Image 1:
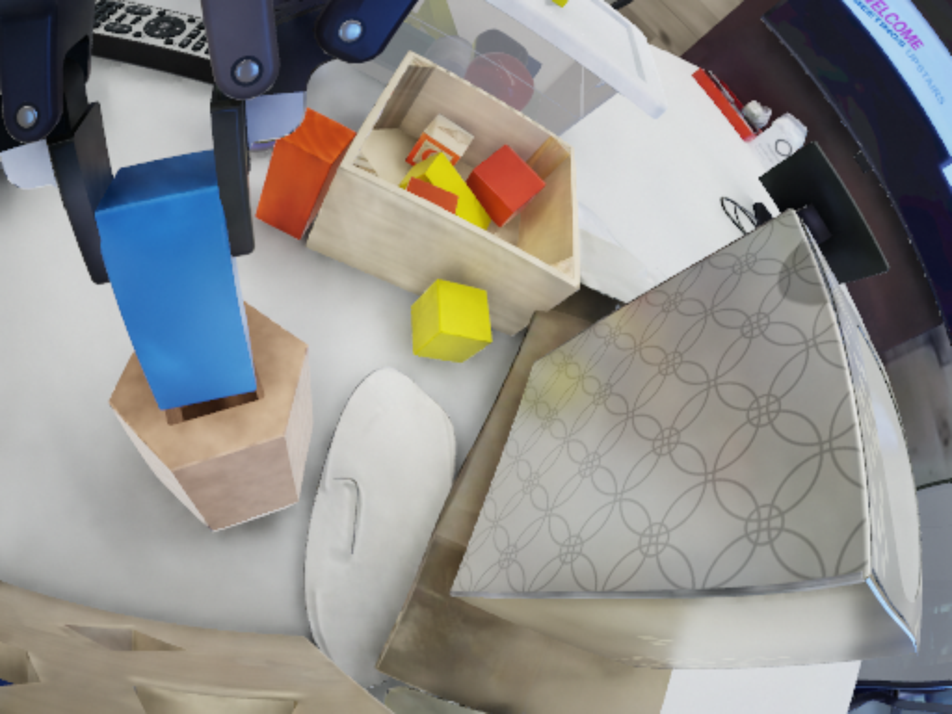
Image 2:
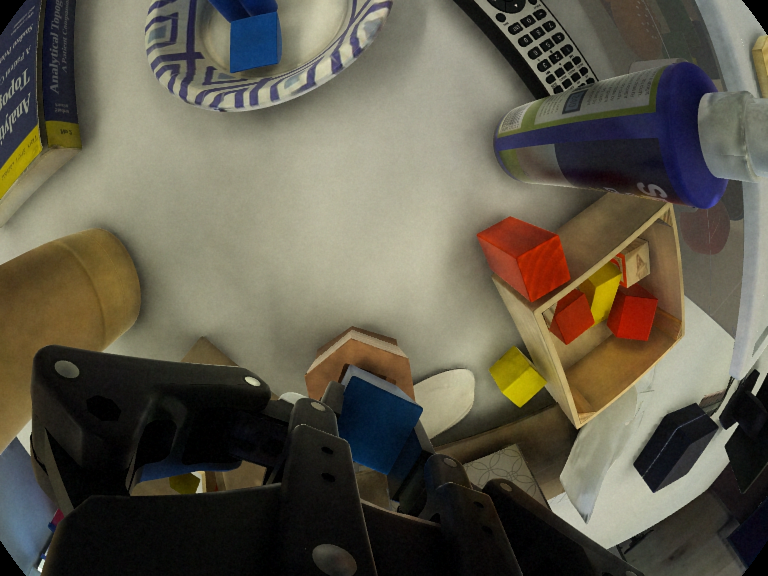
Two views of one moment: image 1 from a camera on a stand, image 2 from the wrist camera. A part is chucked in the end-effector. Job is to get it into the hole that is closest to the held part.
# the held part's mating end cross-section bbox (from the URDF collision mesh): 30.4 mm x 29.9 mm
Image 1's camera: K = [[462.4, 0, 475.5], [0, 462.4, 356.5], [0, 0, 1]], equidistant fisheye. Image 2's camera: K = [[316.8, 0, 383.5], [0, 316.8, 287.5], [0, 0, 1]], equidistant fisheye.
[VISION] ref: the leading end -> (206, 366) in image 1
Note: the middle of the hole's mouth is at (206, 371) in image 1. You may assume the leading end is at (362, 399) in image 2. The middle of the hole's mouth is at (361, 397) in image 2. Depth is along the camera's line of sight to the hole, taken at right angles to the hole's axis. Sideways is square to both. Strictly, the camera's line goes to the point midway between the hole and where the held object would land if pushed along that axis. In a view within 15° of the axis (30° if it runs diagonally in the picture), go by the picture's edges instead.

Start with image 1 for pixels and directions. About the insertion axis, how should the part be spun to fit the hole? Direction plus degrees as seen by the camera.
CCW 7°
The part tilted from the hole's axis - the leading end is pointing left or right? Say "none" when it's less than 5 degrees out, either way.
none
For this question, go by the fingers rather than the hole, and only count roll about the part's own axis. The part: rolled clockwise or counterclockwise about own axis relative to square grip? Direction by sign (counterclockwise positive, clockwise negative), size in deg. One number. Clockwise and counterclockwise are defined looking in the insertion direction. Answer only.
0
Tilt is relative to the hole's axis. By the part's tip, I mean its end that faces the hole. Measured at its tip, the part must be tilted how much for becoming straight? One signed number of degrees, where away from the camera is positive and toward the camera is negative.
+9°
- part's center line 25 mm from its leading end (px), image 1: (186, 297)
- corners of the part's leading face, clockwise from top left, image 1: (164, 344), (248, 327), (257, 392), (159, 412)
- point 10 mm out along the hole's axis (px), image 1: (200, 349)
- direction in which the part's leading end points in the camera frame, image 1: [-0.15, 0.74, 0.66]
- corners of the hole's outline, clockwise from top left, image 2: (345, 362), (397, 380), (378, 429), (326, 412)
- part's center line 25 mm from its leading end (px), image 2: (365, 407)
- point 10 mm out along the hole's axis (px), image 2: (362, 402)
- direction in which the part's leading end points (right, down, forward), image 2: [-0.12, 0.18, 0.98]
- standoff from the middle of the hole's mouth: 3 mm
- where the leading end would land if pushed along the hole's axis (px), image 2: (362, 397)
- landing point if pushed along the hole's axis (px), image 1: (208, 371)
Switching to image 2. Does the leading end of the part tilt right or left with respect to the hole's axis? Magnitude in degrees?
2 degrees left
